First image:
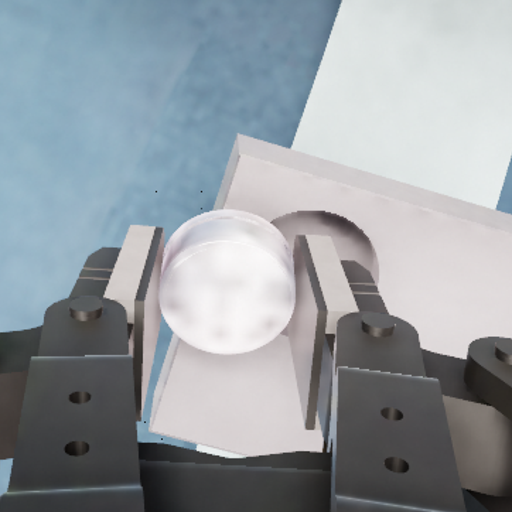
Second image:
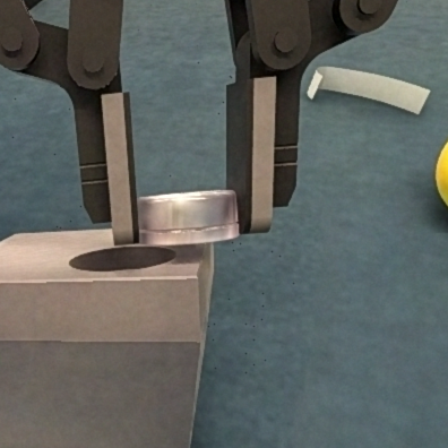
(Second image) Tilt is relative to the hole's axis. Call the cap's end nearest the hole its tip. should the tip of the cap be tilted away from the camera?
yes

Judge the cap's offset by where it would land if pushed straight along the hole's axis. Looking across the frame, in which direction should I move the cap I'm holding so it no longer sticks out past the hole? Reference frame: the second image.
To the left.

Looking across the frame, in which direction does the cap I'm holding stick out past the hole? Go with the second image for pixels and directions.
To the right.

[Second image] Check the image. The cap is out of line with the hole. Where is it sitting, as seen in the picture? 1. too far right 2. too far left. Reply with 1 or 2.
1

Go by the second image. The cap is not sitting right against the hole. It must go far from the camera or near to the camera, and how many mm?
Far from the camera, by 1 mm.
